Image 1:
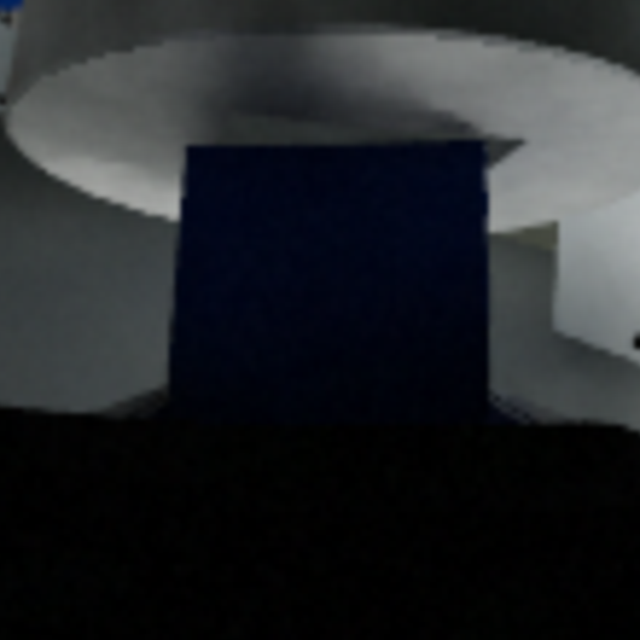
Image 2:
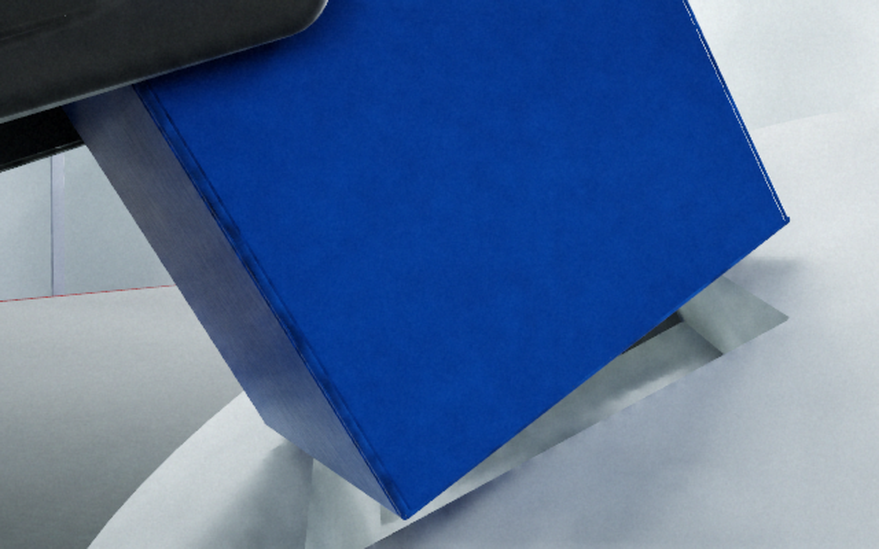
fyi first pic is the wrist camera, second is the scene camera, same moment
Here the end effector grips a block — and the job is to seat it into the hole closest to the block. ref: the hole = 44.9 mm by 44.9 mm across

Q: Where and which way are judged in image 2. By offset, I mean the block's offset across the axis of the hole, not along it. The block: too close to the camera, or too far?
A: Too far
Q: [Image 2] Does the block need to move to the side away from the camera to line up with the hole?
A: No
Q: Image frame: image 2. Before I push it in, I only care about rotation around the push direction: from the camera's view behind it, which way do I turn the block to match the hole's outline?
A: Clockwise
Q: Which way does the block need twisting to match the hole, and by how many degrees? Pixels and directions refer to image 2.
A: Clockwise, 22.0°
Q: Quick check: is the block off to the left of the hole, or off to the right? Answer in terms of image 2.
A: It's off to the right.
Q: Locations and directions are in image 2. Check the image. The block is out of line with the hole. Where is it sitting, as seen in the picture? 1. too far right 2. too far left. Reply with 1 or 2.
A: 1
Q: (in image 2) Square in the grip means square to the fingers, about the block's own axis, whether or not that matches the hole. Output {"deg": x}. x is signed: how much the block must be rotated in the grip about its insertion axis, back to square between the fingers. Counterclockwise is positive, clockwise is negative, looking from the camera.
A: {"deg": -8.1}
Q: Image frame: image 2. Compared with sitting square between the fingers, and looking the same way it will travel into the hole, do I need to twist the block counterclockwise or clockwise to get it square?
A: clockwise
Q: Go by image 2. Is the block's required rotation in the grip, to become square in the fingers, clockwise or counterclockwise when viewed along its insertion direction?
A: Clockwise
